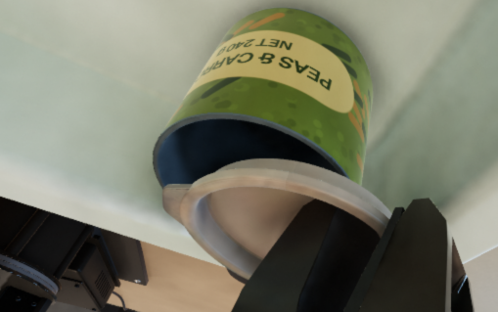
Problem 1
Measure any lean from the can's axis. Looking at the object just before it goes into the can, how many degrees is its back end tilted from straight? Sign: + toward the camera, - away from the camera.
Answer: -2°
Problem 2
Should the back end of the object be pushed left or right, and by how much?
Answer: Right, 3°
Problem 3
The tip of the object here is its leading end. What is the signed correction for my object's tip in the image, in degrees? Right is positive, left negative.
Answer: -3°
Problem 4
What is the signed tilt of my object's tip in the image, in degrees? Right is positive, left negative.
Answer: 3°
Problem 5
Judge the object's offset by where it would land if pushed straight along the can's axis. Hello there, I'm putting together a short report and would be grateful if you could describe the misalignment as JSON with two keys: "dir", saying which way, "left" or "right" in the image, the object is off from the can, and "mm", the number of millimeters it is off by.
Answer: {"dir": "right", "mm": 15.6}
